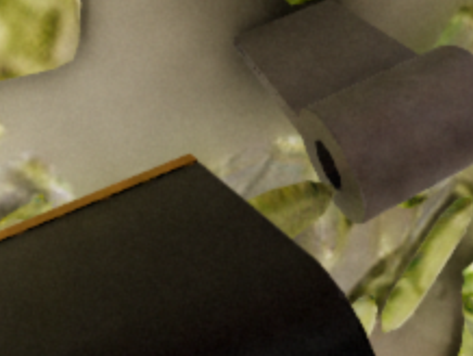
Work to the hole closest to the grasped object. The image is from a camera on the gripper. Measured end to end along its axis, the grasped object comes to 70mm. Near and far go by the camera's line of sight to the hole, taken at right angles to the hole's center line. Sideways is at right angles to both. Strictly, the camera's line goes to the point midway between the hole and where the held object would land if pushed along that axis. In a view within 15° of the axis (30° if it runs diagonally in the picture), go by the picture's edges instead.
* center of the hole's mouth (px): (328, 165)
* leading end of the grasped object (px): (334, 188)
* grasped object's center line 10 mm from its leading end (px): (297, 205)
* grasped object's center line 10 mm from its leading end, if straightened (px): (297, 206)
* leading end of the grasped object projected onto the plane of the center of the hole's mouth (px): (338, 186)
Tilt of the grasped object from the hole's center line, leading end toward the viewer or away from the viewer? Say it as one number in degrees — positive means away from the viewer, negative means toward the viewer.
-5
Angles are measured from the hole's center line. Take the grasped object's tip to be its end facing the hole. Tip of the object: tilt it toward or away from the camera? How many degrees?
Away, 5°
